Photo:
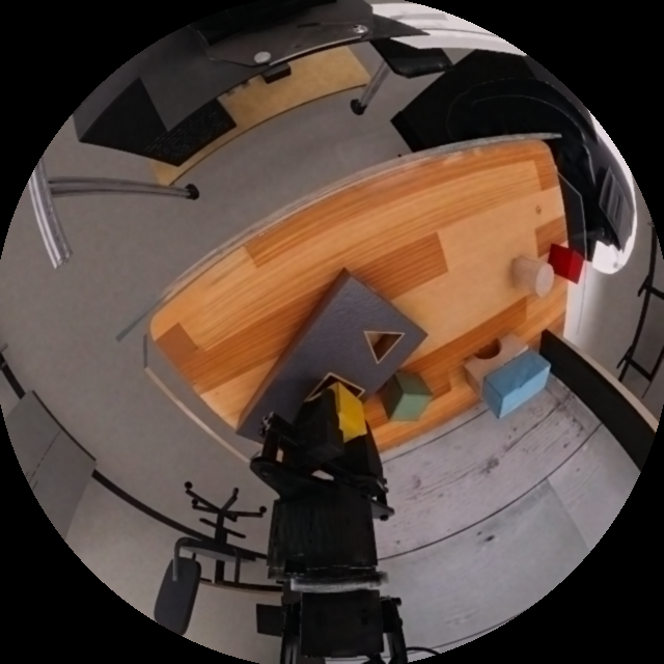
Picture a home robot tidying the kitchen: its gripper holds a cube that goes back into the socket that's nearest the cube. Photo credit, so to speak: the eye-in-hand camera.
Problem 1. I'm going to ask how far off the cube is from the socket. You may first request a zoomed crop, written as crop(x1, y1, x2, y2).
crop(280, 340, 390, 450)
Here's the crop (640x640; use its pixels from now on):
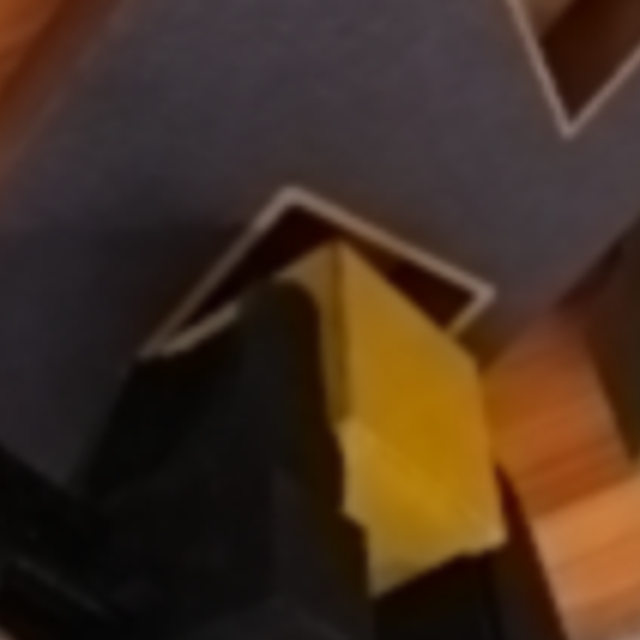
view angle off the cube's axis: 44°

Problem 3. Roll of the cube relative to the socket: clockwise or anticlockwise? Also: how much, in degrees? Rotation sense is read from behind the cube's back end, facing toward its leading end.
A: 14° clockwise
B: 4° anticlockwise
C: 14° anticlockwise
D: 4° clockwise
A
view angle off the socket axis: 43°

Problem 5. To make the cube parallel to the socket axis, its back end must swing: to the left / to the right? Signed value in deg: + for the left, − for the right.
-5

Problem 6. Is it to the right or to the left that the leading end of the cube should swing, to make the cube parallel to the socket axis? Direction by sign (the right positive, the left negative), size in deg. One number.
-5
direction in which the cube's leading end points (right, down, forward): [-0.03, -0.46, 0.89]
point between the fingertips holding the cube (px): [322, 412]
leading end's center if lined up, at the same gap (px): [317, 335]

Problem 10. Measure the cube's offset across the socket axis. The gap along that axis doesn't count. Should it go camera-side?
Yes.
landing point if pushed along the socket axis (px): [317, 345]
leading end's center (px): [319, 353]
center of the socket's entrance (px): [316, 327]
